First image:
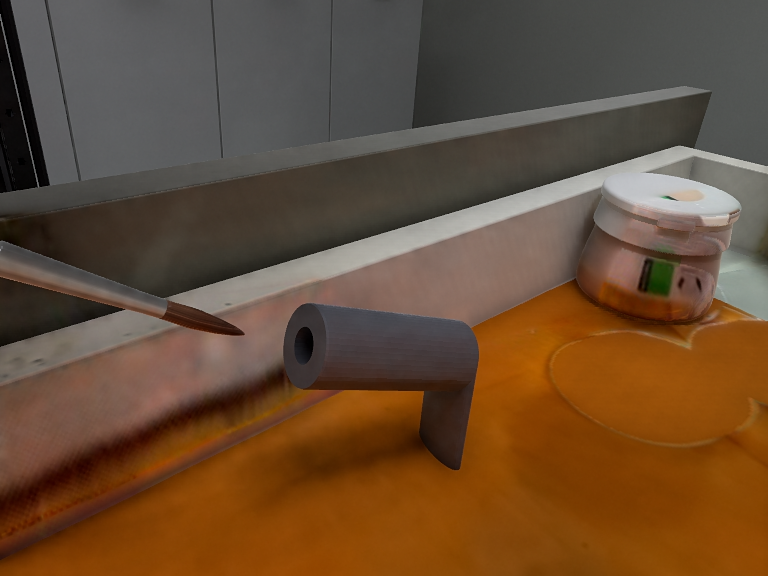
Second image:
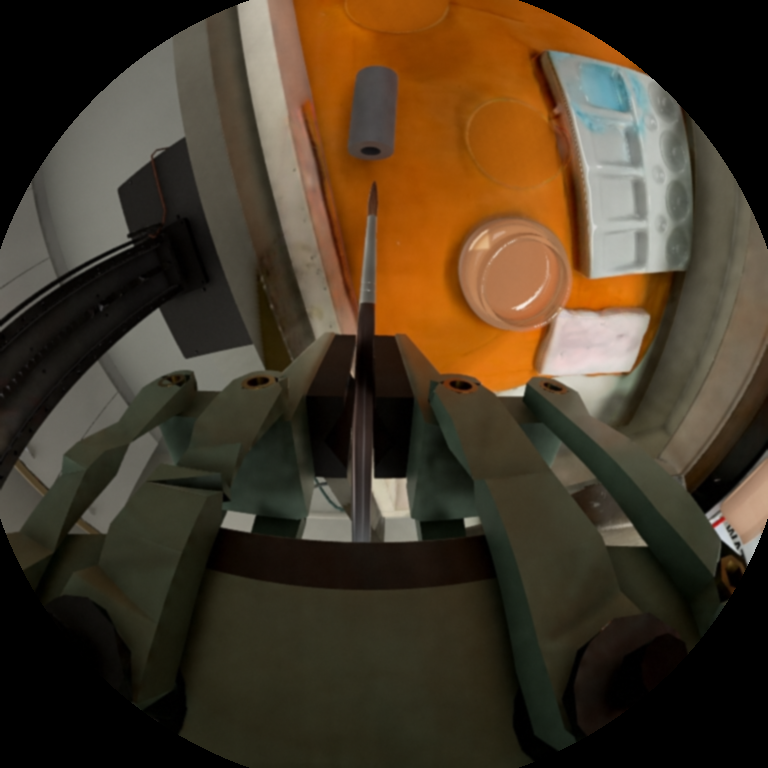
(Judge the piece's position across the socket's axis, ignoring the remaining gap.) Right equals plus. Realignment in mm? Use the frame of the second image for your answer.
-3 mm
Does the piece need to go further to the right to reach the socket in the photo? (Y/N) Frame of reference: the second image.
N
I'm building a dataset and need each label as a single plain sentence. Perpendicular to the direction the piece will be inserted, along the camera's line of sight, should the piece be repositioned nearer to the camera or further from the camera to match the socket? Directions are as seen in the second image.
It should be repositioned further from the camera.
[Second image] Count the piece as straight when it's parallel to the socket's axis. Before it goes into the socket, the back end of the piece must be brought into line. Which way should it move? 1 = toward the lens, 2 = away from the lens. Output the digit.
2
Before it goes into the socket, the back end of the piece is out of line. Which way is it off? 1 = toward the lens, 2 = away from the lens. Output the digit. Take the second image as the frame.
1
